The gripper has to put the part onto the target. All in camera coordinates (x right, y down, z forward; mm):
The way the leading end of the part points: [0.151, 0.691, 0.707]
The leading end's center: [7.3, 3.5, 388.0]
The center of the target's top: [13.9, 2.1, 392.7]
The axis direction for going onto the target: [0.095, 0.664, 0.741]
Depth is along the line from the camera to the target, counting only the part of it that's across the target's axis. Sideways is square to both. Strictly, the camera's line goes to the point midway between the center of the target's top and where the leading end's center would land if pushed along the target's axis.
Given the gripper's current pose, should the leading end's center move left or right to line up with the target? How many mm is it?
Right, 6.5 mm
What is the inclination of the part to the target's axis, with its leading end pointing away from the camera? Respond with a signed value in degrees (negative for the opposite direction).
-3
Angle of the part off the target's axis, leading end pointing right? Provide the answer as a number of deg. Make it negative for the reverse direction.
3
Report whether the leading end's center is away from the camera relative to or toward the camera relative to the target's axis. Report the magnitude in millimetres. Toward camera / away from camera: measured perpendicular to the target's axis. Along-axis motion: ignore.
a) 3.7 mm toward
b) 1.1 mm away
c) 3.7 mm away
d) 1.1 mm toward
a
